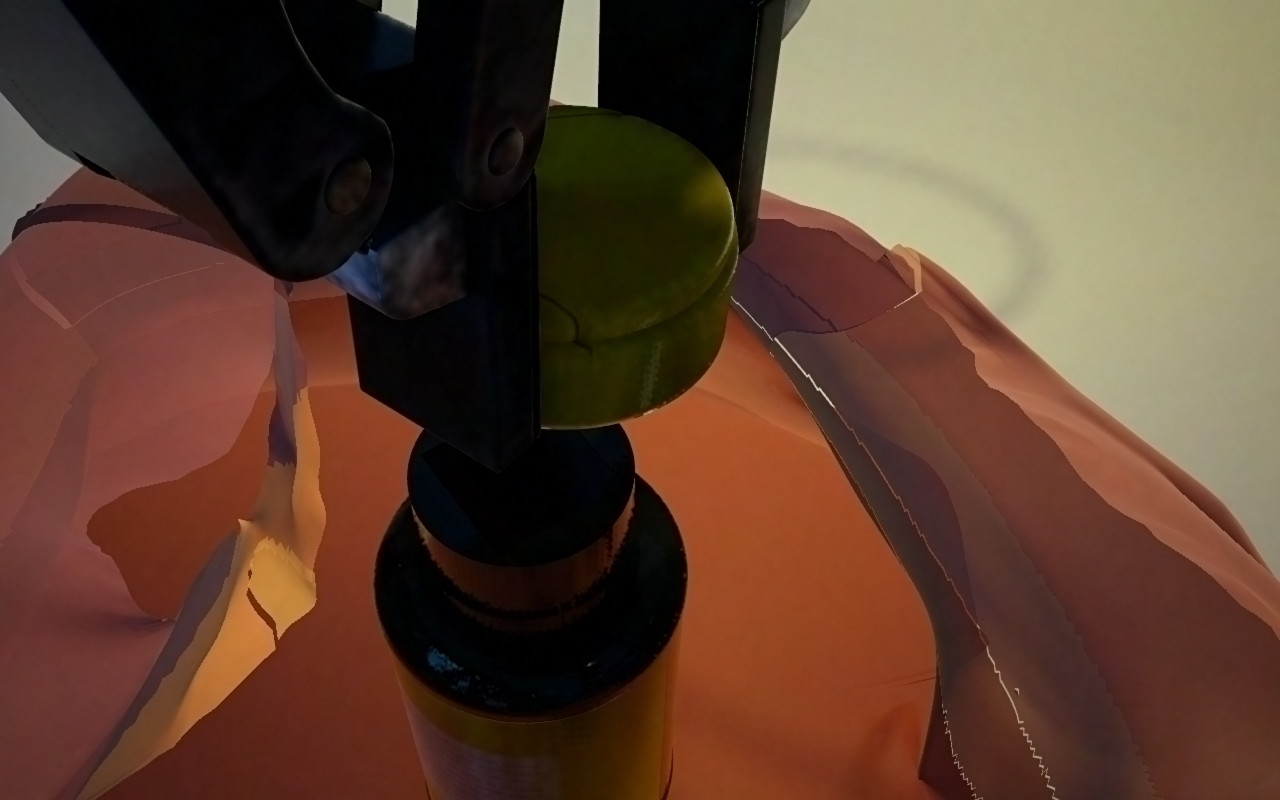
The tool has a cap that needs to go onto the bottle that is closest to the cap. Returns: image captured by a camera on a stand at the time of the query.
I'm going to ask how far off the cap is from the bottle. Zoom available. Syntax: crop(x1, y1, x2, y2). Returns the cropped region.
crop(330, 0, 910, 580)
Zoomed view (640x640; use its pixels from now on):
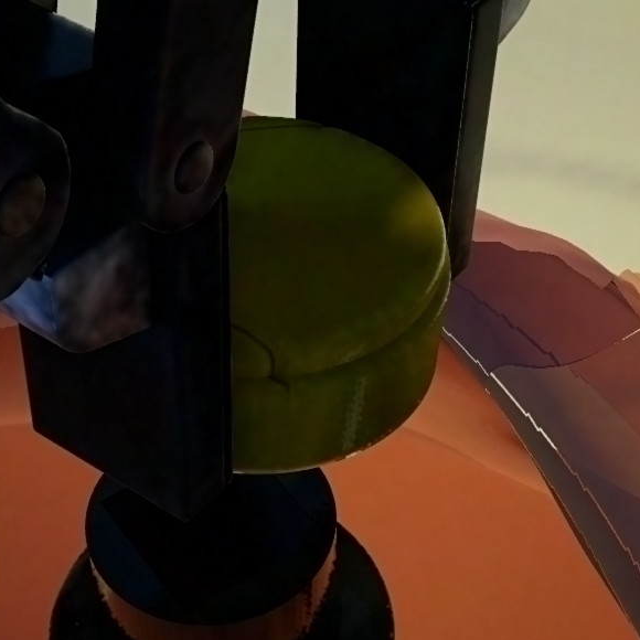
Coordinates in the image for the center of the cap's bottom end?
(258, 341)
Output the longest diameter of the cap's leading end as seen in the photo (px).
358
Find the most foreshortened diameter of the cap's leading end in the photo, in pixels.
245
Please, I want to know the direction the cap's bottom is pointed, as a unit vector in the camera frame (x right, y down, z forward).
[-0.04, 0.69, 0.73]
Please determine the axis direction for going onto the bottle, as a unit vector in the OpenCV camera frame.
[-0.01, 0.62, 0.79]
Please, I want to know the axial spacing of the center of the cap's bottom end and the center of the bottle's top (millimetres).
34.8
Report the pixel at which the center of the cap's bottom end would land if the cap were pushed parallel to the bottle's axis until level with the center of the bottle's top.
(266, 521)
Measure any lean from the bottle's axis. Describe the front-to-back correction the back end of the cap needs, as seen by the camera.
Leaning toward the camera
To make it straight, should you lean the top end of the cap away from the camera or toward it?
toward
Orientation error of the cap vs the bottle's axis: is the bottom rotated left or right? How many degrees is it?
2° left
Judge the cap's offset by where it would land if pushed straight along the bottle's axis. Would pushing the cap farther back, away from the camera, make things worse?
No
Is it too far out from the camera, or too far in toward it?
Too far in toward the camera, 1.3 mm.
